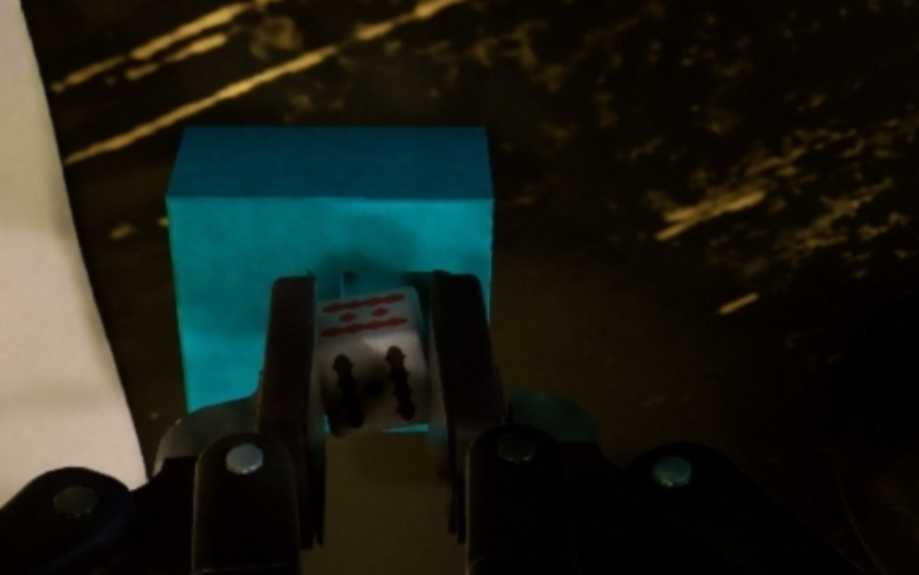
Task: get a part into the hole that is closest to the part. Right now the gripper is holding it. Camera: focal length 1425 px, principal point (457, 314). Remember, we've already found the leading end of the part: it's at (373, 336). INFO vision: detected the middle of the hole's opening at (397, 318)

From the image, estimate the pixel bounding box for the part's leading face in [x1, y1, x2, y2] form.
[311, 282, 433, 388]

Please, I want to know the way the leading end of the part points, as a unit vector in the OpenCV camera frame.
[-0.06, -0.47, 0.88]

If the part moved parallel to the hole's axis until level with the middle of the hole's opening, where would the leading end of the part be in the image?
(374, 306)

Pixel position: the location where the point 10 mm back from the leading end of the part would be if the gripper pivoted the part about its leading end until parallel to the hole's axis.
(372, 374)

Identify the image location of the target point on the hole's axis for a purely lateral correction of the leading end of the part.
(397, 348)

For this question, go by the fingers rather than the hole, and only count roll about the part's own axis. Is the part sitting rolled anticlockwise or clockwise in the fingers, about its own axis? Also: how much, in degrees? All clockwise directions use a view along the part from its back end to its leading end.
9° anticlockwise

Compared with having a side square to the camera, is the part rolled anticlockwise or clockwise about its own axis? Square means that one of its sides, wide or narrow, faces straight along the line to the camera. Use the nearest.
anticlockwise

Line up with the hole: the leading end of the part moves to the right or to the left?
right

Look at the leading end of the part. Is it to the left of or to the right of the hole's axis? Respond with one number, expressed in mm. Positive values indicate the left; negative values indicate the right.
+4

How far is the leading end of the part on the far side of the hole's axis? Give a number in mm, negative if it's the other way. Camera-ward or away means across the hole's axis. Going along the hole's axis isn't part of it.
-2

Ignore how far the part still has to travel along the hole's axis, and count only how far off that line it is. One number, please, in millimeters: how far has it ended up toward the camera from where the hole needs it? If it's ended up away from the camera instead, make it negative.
+2 mm

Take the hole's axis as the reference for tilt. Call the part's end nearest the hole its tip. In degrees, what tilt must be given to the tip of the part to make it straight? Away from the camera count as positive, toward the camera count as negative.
-6°

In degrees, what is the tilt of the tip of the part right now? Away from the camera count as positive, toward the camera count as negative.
+6°

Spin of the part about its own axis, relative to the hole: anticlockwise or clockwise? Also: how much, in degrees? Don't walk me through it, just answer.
10° anticlockwise

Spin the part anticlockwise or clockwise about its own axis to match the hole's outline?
clockwise
